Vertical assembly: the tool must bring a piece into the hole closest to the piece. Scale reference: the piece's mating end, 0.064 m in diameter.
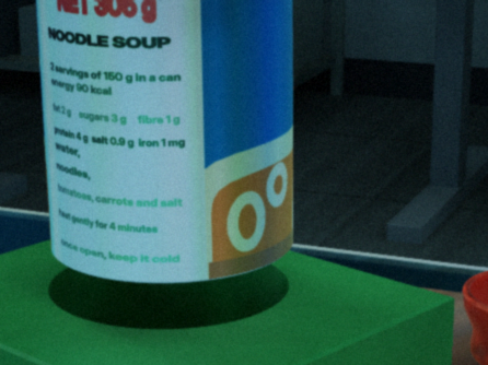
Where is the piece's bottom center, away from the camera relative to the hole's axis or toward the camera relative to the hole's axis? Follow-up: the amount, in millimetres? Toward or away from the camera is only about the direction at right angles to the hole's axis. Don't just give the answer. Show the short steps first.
Bottom at [172, 242], hole at [168, 284]
Gap along the axis ≈ 13.4 mm
Pushed straight in, it lands at [173, 289]
Its miss has a component of 5.1 px toward the camera
Scale that way ≈ 1.27 px/mm
Offset = 5.1 / 1.27 = 4.0 mm
Answer: Toward, 4.0 mm
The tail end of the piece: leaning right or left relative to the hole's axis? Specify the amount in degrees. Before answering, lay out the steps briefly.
Bottom at [172, 242]
50 mm back along its center line: [166, 55]
If it were straight, that would be at [168, 55]
The difference has a component of 2.0 px left
At about 3.94 px/mm, that's 2.0 / 3.94 = 0.5 mm
Its tail end leans asin(0.5 / 50) = 1° that way, so its bottom points right
Answer: Left, 1°
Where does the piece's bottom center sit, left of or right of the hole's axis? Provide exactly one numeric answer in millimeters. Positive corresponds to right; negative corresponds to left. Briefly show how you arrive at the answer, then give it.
Bottom at [172, 242], hole at [168, 284]
Gap along the axis ≈ 13.4 mm
Pushed straight in, it lands at [173, 289]
Its miss has a component of 4.4 px right
Scale that way ≈ 3.71 px/mm
Offset = 4.4 / 3.71 = 1.2 mm
Answer: 1.2
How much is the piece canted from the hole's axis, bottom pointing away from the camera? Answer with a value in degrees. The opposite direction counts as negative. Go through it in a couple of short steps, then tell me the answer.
Bottom at [172, 242]
50 mm back along its center line: [166, 55]
If it were straight, that would be at [168, 55]
The difference has a component of 0.2 px toward the camera
At about 0.76 px/mm, that's 0.2 / 0.76 = 0.3 mm
Its tail end leans asin(0.3 / 50) = 0° that way
Answer: 0
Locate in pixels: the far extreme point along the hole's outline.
[168, 246]
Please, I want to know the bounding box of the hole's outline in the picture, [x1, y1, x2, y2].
[49, 246, 289, 329]
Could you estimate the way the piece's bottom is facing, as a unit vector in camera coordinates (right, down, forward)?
[0.02, 0.94, 0.33]
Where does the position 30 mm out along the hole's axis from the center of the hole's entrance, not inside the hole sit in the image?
[166, 178]
